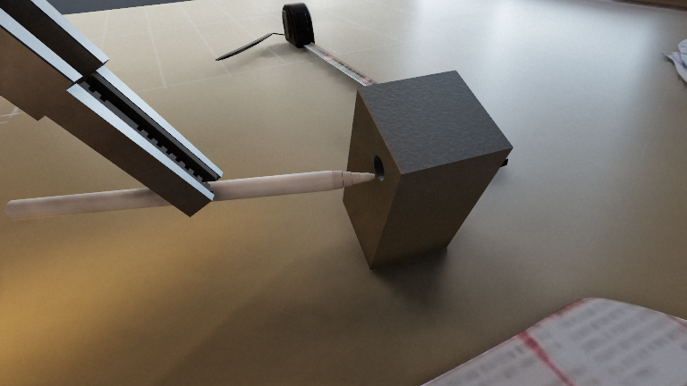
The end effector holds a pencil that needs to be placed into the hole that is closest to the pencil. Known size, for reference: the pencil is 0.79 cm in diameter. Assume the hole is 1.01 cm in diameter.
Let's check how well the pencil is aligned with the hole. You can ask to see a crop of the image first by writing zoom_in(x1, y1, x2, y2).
zoom_in(300, 120, 420, 240)
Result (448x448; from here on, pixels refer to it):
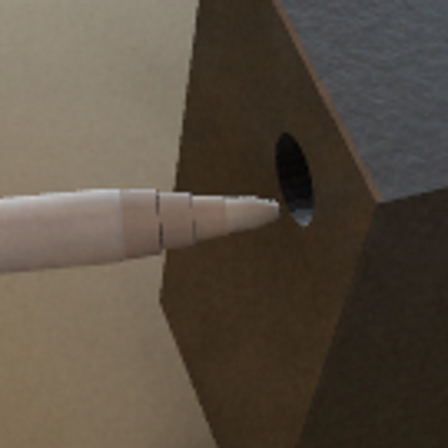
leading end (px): (282, 210)

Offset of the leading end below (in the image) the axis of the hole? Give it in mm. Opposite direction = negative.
2.9

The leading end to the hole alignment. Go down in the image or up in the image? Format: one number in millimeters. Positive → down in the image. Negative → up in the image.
-2.9
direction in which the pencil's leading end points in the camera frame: [1.00, -0.09, 0.00]
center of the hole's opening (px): (294, 179)
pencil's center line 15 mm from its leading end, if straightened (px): (148, 242)
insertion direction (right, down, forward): [0.94, -0.23, 0.24]

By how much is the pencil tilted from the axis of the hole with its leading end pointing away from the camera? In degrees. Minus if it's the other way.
-14

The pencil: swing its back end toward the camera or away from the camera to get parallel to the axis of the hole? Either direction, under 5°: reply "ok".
toward

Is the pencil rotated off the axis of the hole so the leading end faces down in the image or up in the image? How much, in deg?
8° down

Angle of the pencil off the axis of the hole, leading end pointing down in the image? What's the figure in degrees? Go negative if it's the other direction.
8
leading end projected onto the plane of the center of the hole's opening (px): (298, 206)
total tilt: 16°
